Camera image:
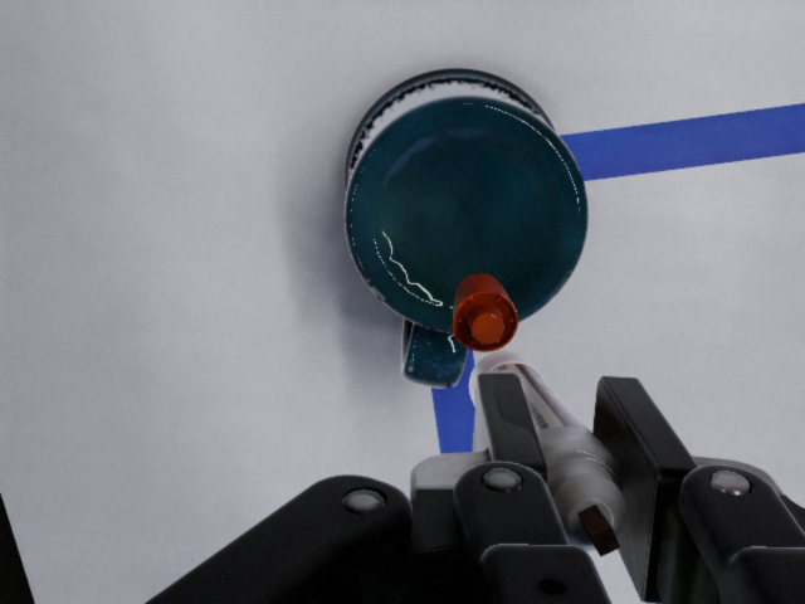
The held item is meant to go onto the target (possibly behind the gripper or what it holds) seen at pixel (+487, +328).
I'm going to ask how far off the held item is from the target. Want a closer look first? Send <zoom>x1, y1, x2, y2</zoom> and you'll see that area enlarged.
<zoom>420, 290, 580, 450</zoom>
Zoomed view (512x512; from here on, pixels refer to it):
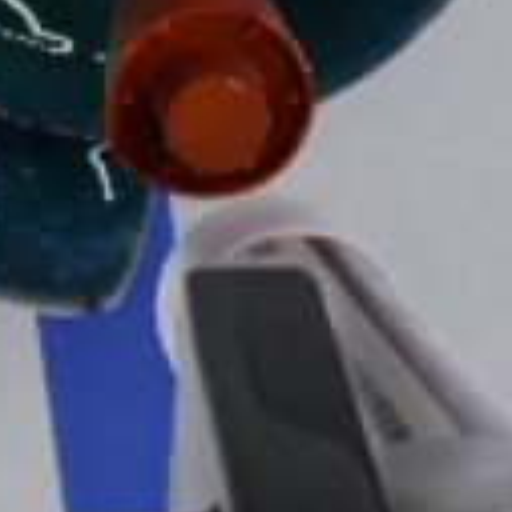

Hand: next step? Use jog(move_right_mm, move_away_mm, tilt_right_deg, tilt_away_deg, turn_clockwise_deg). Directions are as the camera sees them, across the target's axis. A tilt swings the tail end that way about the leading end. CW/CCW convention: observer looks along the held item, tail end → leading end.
jog(-0.4, -6.4, -4, 12, 0)

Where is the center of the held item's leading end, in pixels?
(268, 305)

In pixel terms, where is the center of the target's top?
(216, 125)

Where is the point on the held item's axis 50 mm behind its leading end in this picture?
(367, 455)

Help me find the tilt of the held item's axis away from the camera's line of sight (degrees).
13°

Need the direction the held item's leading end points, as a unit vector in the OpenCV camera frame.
[-0.02, -0.10, 0.99]

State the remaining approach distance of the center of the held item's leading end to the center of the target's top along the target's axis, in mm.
24.9 mm

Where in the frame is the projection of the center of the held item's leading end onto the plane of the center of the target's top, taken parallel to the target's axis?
(238, 190)
